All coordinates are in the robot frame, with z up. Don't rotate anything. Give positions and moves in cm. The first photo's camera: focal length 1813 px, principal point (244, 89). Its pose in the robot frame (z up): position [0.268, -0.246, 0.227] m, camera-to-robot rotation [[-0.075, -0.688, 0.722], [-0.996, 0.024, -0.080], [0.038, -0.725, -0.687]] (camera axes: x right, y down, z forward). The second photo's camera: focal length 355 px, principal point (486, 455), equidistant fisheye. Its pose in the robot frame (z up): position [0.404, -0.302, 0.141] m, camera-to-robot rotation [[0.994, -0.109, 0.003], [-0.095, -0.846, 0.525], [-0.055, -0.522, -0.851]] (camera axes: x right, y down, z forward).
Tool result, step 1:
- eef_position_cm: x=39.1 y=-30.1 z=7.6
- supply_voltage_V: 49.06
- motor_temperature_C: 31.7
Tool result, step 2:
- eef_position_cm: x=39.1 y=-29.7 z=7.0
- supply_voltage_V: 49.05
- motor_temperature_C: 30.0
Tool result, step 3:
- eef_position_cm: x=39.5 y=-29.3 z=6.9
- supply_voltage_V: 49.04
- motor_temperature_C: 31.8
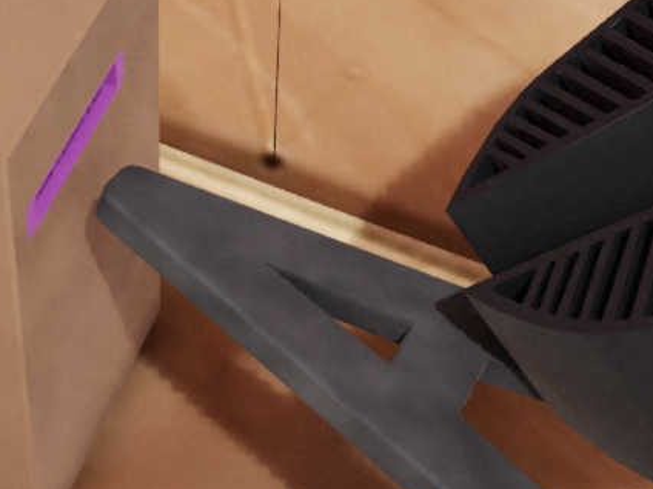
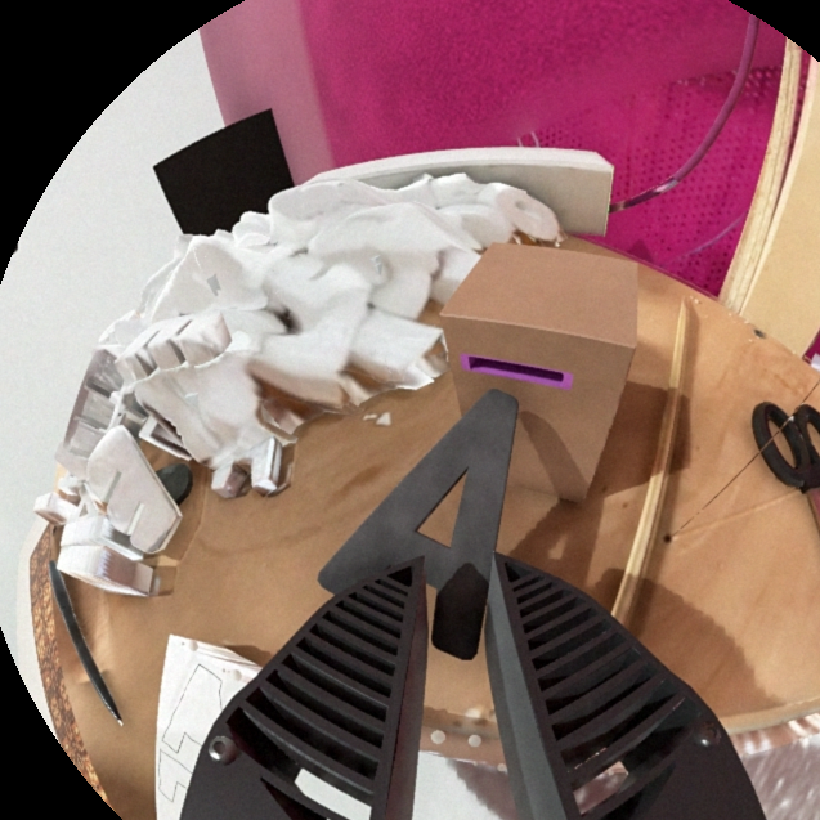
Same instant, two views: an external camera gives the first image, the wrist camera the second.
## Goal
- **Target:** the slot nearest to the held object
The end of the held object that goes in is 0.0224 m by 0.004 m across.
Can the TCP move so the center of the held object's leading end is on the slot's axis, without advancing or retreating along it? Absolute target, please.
x=39.6 y=-29.3 z=7.4
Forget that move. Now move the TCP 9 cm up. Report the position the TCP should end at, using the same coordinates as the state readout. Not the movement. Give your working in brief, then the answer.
Now at x=39.5 y=-29.3 z=6.9
Move by x=0.0 y=0.0 z=9.0
x: 39.5 + 0.0 = 39.5
y: -29.3 + 0.0 = -29.3
z: 6.9 + 9.0 = 15.9
Answer: x=39.5 y=-29.3 z=15.9
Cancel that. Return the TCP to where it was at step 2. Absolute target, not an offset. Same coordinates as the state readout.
x=39.1 y=-29.7 z=7.0
